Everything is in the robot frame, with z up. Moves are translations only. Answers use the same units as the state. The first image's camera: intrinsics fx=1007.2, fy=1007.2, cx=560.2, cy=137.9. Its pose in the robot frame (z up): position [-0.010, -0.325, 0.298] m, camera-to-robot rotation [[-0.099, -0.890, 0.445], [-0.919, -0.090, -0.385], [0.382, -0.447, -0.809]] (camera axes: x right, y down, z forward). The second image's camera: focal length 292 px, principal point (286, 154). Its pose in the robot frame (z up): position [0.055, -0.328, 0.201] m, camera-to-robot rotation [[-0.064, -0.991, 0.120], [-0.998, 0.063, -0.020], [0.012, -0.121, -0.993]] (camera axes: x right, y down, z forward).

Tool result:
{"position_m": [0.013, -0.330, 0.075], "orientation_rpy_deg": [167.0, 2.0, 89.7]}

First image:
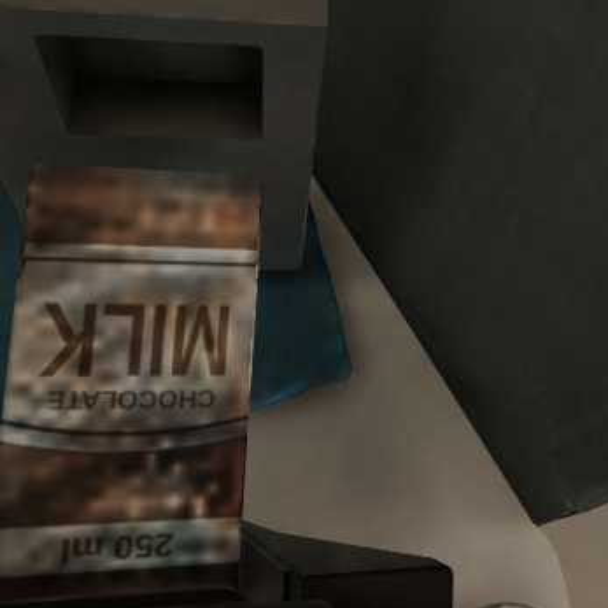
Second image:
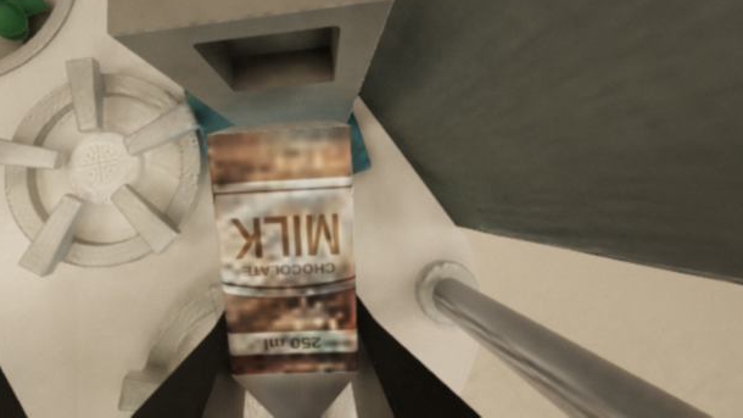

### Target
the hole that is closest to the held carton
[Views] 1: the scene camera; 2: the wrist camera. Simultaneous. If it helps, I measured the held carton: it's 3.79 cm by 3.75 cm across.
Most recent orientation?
[167.0, 2.0, 89.7]
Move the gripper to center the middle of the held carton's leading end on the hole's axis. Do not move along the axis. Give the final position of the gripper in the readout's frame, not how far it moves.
[0.013, -0.329, 0.078]
